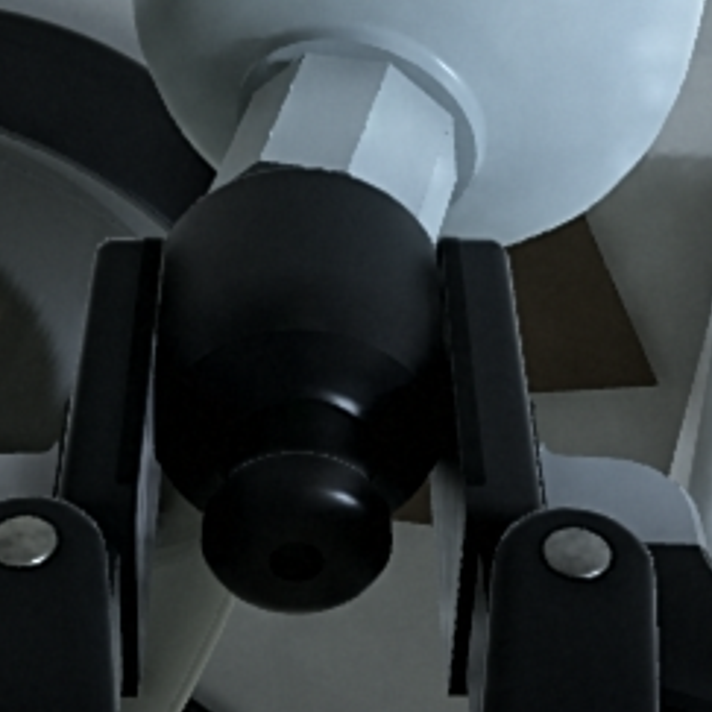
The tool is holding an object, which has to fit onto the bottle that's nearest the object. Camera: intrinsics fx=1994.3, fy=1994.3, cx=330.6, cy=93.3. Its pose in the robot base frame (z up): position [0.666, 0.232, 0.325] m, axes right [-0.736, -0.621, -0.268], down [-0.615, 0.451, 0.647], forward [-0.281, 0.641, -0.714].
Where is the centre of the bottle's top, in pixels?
[312, 244]
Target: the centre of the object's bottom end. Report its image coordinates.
[298, 279]
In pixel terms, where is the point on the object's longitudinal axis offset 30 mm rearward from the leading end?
[297, 502]
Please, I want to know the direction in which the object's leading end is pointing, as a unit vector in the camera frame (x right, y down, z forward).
[-0.01, -0.54, 0.84]
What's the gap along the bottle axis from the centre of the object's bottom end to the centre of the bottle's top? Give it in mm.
4.8 mm
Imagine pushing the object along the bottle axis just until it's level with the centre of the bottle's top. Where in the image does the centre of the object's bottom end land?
[312, 244]
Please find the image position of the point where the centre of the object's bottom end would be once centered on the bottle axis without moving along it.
[299, 279]
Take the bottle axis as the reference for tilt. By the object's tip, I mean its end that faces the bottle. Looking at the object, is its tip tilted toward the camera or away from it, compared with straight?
away
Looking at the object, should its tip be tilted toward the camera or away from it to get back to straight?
toward
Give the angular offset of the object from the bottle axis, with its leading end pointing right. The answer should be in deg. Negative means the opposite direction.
-13
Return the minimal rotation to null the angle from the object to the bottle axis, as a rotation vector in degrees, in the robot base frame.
[-18, 6, 0]
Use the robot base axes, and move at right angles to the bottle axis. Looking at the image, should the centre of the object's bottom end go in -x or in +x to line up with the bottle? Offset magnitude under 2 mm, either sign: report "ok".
ok
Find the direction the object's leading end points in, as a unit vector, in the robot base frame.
[0.10, 0.30, -0.95]
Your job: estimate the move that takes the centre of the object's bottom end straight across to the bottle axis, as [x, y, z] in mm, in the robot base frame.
[0.0, 0.0, 0.0]
